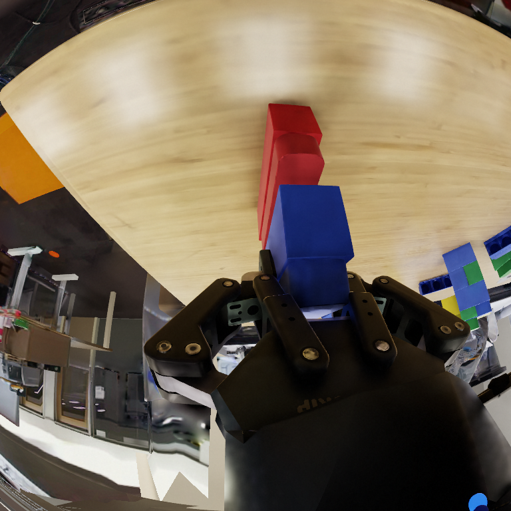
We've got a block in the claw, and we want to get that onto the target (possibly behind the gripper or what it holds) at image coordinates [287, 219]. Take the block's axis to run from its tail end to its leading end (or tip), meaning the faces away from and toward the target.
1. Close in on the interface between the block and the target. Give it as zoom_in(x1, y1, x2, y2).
zoom_in(190, 70, 440, 320)
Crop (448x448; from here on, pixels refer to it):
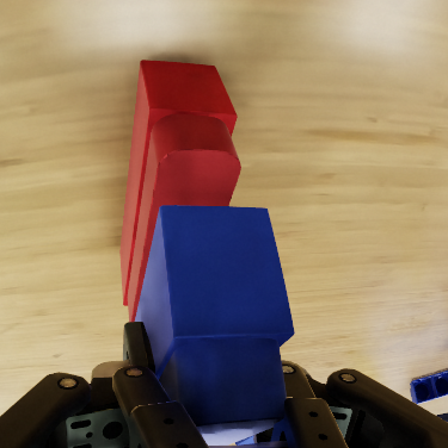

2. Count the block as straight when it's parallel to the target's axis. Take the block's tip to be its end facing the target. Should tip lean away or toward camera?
away

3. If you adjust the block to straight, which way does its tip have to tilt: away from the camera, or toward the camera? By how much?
Away from the camera, 9 degrees

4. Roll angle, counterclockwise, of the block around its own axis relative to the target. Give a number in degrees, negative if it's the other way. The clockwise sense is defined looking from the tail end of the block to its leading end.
1

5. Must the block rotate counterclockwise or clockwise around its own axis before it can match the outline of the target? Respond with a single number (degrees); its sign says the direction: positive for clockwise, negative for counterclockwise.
1

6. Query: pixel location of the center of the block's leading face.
[178, 299]

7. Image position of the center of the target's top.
[174, 267]

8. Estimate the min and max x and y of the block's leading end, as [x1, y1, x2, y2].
[128, 204, 268, 349]

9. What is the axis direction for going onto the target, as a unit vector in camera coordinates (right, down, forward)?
[-0.05, -0.88, 0.48]

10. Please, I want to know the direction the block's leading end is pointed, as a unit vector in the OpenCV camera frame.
[-0.05, -0.94, 0.34]

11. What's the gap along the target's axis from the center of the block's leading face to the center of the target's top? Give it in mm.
16 mm

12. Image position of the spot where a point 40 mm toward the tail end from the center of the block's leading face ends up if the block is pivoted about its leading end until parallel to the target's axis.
[190, 394]

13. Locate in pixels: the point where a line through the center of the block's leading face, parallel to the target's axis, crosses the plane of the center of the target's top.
[173, 267]
